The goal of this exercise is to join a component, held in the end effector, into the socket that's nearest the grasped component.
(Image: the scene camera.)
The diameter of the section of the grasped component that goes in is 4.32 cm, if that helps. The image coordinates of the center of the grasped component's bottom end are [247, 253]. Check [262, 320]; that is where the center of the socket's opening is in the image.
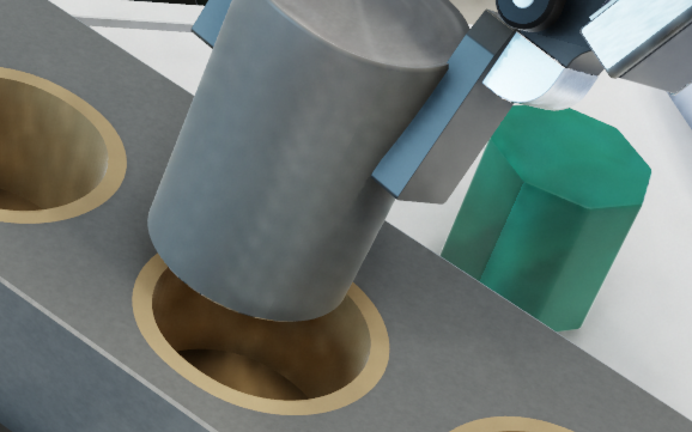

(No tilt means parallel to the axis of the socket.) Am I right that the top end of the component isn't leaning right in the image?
No
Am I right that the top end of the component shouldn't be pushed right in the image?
Yes
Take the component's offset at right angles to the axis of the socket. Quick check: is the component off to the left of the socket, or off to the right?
It's off to the left.
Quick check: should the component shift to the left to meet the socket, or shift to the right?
It should shift to the right.
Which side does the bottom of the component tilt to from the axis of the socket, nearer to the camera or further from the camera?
nearer
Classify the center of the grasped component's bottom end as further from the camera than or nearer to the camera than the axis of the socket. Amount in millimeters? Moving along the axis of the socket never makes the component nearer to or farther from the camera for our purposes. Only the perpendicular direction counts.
further, 12.7 mm
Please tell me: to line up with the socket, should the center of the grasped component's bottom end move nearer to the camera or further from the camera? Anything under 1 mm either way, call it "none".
nearer
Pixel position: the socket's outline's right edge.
[369, 357]
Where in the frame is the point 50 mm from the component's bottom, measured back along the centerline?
[339, 50]
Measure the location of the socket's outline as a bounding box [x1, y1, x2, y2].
[151, 244, 370, 400]
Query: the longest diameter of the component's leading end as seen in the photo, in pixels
213 px
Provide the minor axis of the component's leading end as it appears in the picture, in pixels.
118 px
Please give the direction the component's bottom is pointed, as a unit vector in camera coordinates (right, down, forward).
[-0.37, 0.76, 0.53]
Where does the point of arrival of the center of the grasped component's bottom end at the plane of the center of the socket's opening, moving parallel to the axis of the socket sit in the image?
[241, 269]
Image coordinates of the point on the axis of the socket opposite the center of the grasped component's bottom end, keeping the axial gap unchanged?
[268, 303]
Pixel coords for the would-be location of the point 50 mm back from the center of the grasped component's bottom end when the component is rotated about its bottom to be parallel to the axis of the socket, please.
[316, 53]
